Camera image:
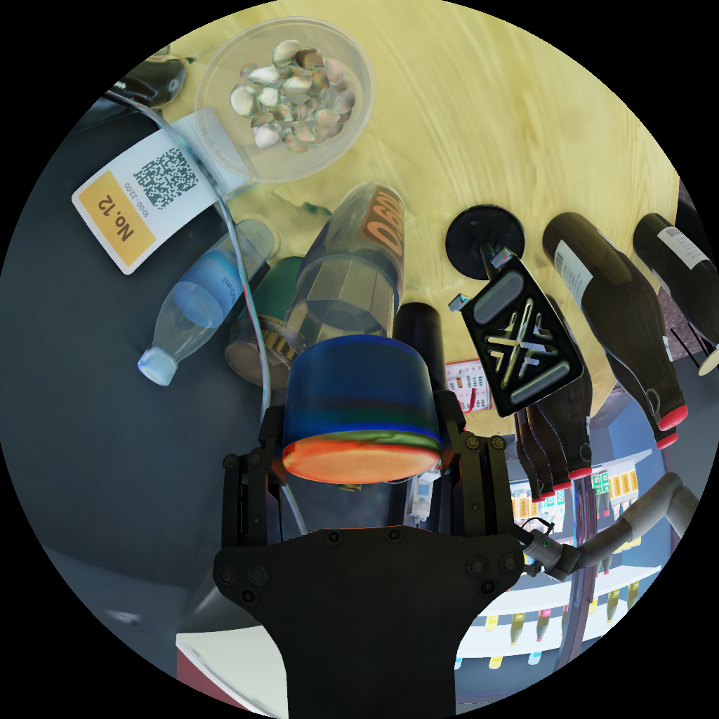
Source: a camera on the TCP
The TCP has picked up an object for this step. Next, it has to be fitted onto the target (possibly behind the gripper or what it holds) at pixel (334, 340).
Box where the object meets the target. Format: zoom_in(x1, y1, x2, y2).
zoom_in(250, 210, 540, 500)
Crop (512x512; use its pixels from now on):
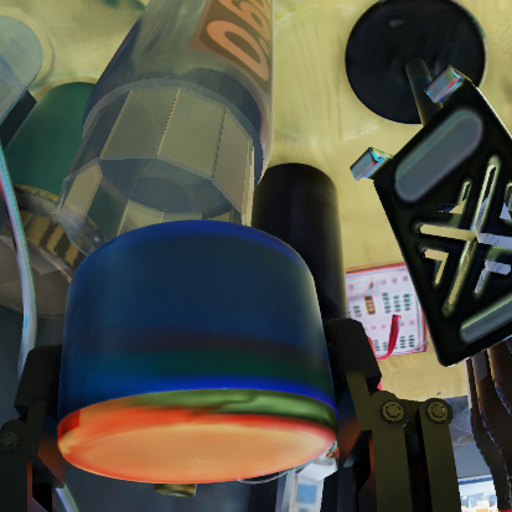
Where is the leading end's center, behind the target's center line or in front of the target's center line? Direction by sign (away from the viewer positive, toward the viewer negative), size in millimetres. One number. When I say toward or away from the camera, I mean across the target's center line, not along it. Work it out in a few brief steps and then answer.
Leading end at [191, 303], target at [150, 230]
Gap along the axis ≈ 20.6 mm
Pushed straight on, it lands at [202, 242]
Its miss has a component of 0.3 px away from the viewer
Scale that way ≈ 2.23 px/mm
Offset = 0.3 / 2.23 = 0.1 mm
Final answer: 0.1
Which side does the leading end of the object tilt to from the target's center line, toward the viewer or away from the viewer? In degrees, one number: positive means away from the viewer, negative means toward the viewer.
3
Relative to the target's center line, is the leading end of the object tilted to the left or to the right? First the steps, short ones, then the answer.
Leading end at [191, 303]
30 mm back along its center line: [196, 414]
If it were straight, that would be at [171, 414]
The difference has a component of 24.0 px to the right
At about 4.42 px/mm, that's 24.0 / 4.42 = 5.4 mm
Its rear end leans asin(5.4 / 30) = 10° that way, so its leading end points to the left
Final answer: Left
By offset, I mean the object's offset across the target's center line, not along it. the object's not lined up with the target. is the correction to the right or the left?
to the left
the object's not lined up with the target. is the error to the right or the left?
to the right
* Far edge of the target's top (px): [142, 283]
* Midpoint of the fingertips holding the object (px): [194, 352]
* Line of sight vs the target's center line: 51 deg
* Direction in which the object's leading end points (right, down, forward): [-0.04, -0.79, 0.62]
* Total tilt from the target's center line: 11 deg
